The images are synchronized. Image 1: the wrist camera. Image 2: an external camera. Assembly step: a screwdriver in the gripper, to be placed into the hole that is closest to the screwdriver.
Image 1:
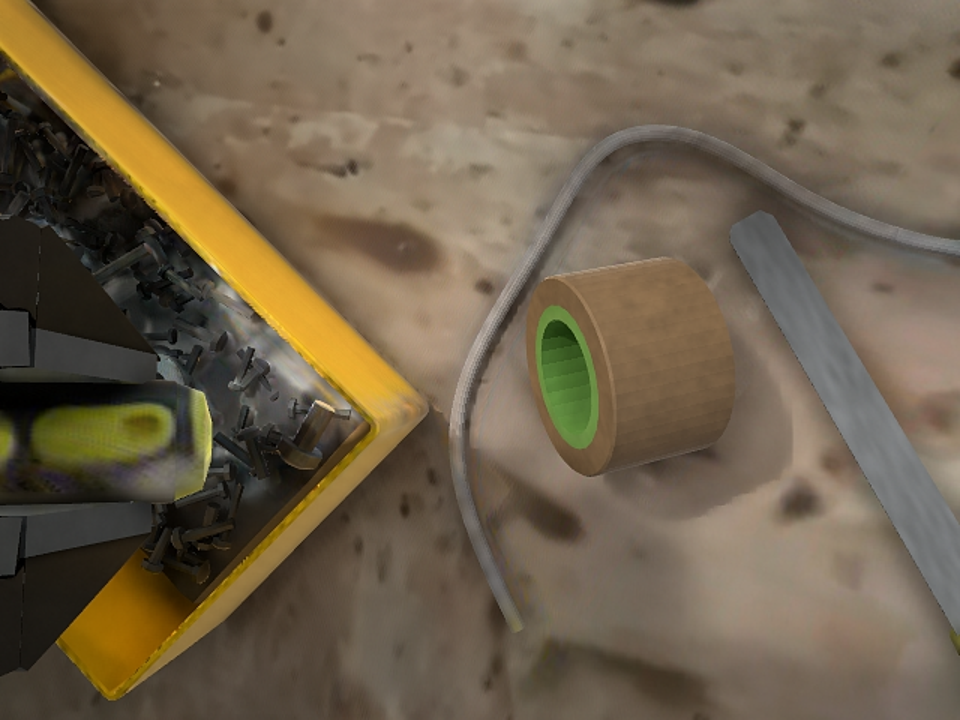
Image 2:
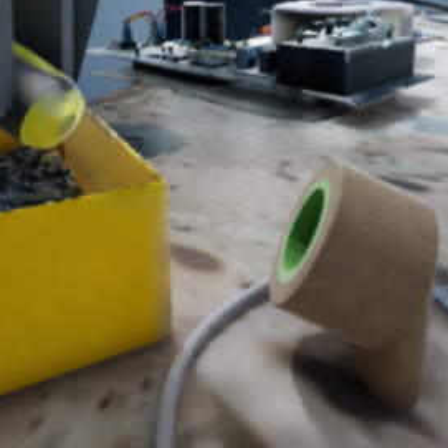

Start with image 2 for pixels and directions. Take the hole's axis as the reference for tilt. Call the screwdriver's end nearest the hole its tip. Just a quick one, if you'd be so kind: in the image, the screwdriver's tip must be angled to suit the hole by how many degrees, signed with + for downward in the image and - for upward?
-9°
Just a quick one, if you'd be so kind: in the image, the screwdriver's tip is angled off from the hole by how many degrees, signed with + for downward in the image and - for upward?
+9°
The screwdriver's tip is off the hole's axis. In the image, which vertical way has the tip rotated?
Down
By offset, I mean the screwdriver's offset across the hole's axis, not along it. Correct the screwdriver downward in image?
No
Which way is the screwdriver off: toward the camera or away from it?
Away from the camera, 3.3 mm.
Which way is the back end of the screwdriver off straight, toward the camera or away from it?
Away from the camera, by 9°.
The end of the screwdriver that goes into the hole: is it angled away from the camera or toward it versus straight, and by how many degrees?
Toward the camera, 9°
